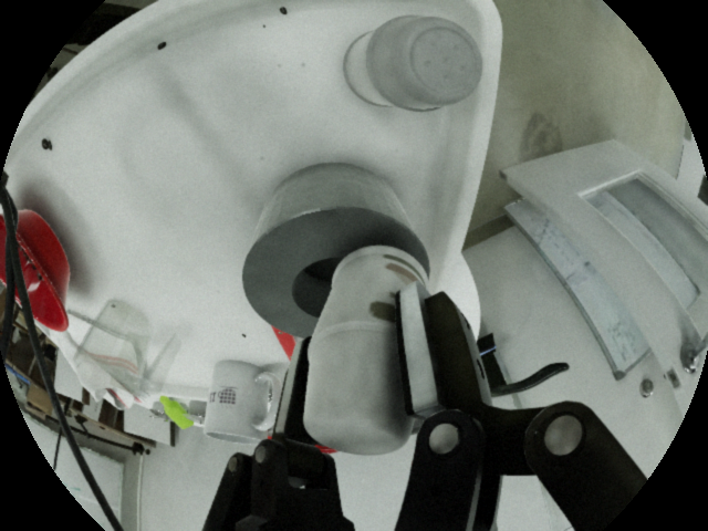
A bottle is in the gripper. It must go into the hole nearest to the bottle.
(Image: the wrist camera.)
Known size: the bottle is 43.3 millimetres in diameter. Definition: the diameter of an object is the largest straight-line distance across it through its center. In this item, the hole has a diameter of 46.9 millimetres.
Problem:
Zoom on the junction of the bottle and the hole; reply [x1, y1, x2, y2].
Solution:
[250, 90, 610, 450]
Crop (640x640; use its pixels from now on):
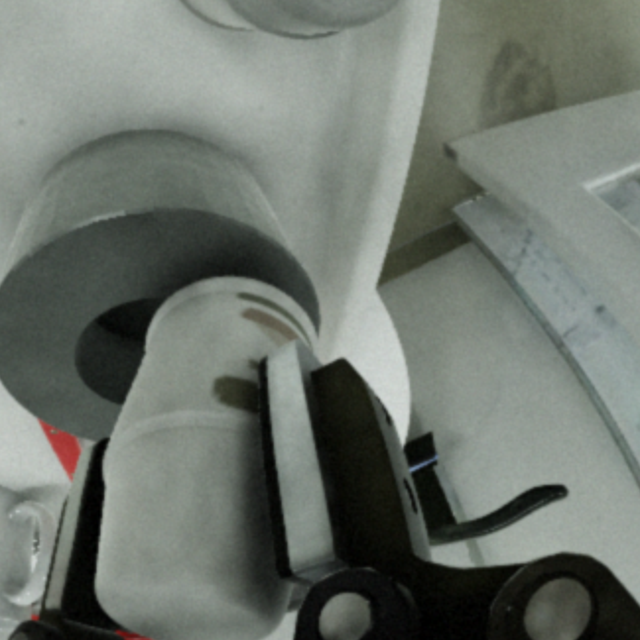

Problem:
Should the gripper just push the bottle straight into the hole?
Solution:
No. Tilt the bottle's tail end 14° right and 15° away from the camera, pivoting on its leading end. Move the bottle 20.2 mm left and 11.1 mm away from the camera. Then slide it straight in.
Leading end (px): (231, 354)
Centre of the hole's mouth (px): (156, 360)
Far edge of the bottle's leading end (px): (233, 418)
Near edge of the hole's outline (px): (140, 299)
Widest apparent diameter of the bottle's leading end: 171 px
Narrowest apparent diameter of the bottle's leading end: 142 px
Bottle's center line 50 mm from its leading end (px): (205, 520)
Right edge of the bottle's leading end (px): (318, 350)
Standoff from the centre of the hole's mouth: 12.2 mm
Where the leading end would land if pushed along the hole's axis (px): (223, 321)
